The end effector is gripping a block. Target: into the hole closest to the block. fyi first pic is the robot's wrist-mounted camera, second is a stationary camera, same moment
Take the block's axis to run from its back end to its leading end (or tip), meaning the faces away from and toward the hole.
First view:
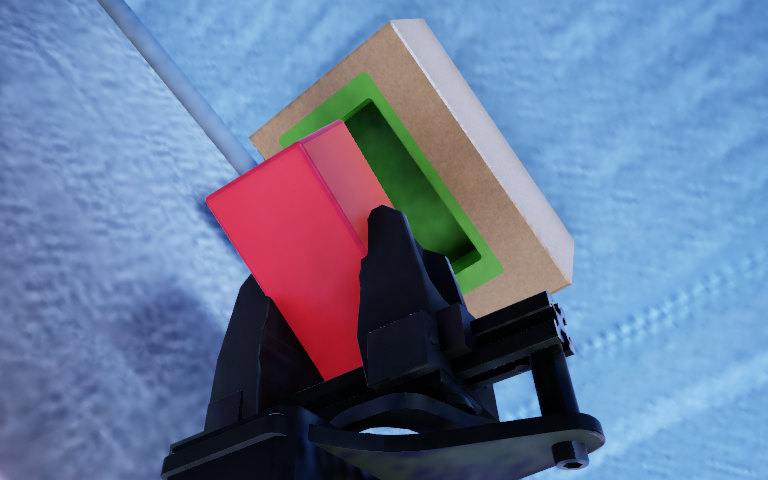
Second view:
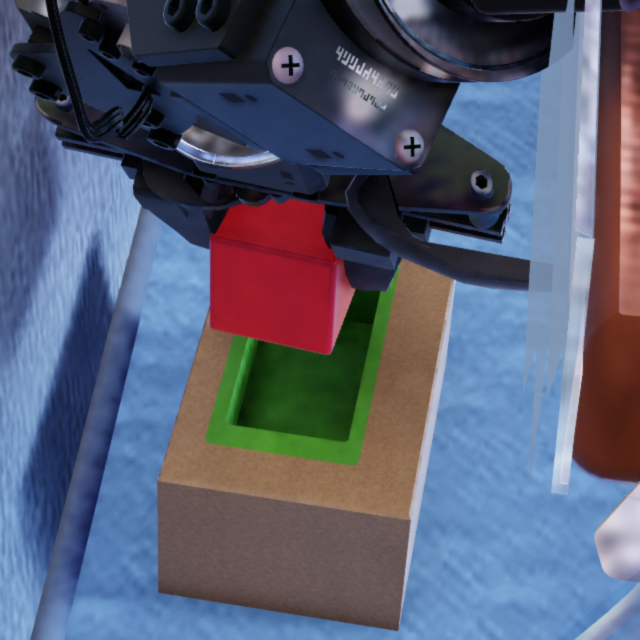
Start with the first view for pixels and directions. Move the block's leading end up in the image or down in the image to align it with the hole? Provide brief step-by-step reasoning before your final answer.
Leading end at (355, 238), hole at (389, 204)
Gap along the axis ≈ 29.7 mm
Pushed straight in, it lands at (385, 208)
Its miss has a component of 4.8 px down in the image
Scale that way ≈ 3.03 px/mm
Offset = 4.8 / 3.03 = 1.6 mm
Answer: Up

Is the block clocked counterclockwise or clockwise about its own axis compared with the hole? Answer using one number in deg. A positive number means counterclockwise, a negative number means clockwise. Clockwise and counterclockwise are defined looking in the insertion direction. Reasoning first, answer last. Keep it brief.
Across its leading end, its midline runs from (298, 143) to (409, 327)
Matched to the hole, that would run from (289, 149) to (418, 323)
So it's rolled about 6° clockwise
Answer: -6

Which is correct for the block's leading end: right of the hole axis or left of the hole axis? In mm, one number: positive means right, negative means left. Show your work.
Leading end at (355, 238), hole at (389, 204)
Gap along the axis ≈ 29.7 mm
Pushed straight in, it lands at (385, 208)
Its miss has a component of 4.0 px left
Scale that way ≈ 3.04 px/mm
Offset = 4.0 / 3.04 = 1.3 mm
Answer: -1.3

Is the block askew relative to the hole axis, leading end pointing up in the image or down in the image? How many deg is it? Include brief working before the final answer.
Leading end at (355, 238)
20 mm back along its center line: (330, 265)
If it were straight, that would be at (329, 263)
The difference has a component of 1.6 px down in the image
At about 3.74 px/mm, that's 1.6 / 3.74 = 0.4 mm
Its back end leans asin(0.4 / 20) = 1° that way, so its leading end points up in the image
Answer: Up, 1°
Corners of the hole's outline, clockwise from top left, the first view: (298, 151), (369, 96), (483, 258), (407, 302)
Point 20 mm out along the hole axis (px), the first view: (370, 222)
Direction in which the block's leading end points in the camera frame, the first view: [0.27, -0.34, 0.90]
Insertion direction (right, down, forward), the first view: [0.28, -0.32, 0.91]
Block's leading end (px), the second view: (303, 259)
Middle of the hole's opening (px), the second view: (307, 347)
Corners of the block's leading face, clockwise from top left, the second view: (279, 169), (392, 193), (330, 357), (208, 330)
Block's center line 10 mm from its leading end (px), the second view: (304, 229)
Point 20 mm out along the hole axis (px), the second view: (310, 289)
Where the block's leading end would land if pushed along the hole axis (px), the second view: (298, 347)

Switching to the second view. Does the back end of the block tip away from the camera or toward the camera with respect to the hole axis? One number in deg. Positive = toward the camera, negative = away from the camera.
+1
